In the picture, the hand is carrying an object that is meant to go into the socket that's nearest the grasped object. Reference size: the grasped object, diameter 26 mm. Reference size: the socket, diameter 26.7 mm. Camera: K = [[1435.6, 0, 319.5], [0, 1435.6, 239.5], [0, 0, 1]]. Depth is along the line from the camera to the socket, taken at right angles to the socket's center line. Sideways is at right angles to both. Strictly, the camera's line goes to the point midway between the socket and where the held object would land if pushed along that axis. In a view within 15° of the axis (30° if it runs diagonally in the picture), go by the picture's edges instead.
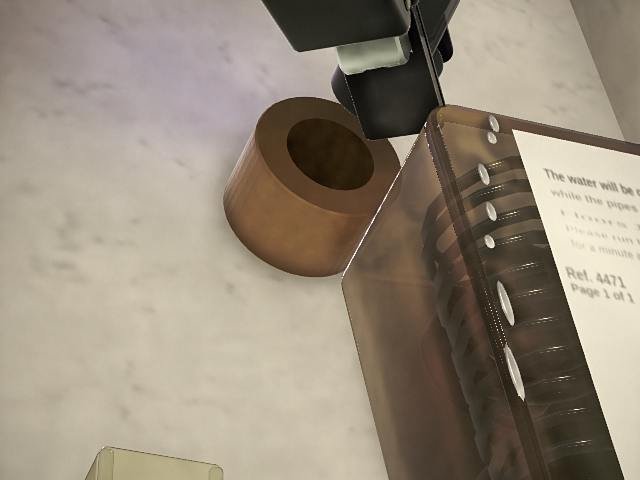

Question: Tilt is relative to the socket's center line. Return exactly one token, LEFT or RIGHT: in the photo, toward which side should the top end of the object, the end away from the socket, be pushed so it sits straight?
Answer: RIGHT
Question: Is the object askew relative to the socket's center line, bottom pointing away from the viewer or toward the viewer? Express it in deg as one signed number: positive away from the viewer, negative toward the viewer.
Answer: -5
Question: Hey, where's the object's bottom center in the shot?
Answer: (374, 97)
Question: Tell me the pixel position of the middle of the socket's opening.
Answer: (330, 153)
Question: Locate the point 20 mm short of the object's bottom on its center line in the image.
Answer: (403, 39)
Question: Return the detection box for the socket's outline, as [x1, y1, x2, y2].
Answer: [286, 118, 374, 190]
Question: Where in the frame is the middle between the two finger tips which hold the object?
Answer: (411, 95)
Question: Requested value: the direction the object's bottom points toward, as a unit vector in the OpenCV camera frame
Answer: [-0.35, 0.69, 0.63]
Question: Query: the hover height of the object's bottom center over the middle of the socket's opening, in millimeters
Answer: 24.1
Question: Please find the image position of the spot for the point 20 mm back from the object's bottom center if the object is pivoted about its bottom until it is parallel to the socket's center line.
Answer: (405, 44)
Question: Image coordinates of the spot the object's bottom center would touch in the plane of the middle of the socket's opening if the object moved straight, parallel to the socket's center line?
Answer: (340, 156)
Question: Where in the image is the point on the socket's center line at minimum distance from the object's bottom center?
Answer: (364, 94)
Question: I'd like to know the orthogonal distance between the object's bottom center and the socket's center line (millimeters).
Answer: 3.0
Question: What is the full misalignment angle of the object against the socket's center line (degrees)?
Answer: 5
